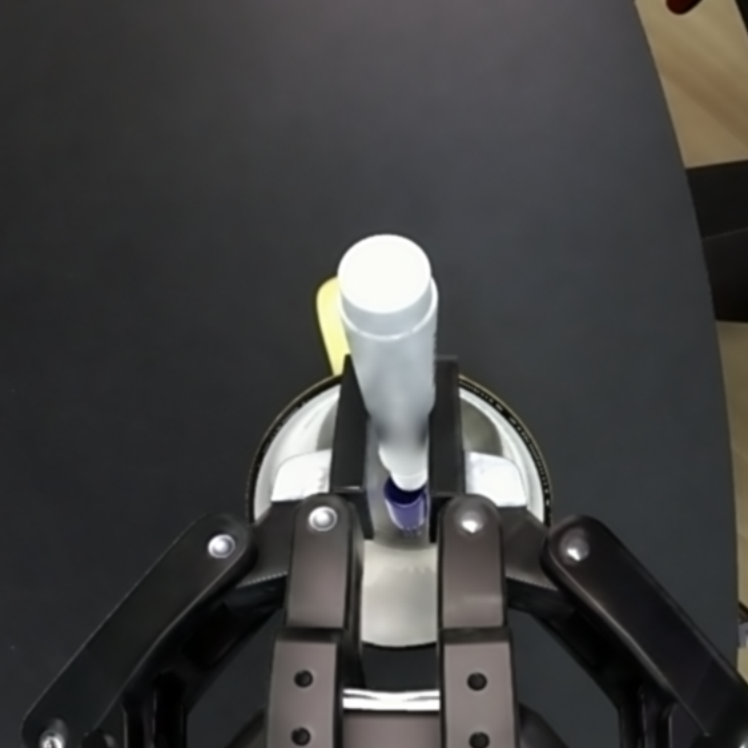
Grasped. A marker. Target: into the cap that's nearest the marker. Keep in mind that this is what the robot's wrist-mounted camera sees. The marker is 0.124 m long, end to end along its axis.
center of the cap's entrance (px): (404, 489)
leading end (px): (409, 473)
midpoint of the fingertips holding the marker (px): (402, 382)
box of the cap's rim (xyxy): [387, 473, 421, 505]
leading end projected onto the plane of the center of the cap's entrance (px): (414, 503)
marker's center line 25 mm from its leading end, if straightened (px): (404, 438)
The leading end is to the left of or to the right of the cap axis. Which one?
right
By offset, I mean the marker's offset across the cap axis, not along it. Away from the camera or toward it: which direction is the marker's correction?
Away from the camera.
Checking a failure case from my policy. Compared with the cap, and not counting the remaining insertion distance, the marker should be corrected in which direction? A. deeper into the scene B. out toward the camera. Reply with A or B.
A
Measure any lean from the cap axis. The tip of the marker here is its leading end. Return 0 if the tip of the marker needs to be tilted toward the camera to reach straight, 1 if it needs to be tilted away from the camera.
0
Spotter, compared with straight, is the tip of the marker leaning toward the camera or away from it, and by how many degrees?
Away from the camera, 11°
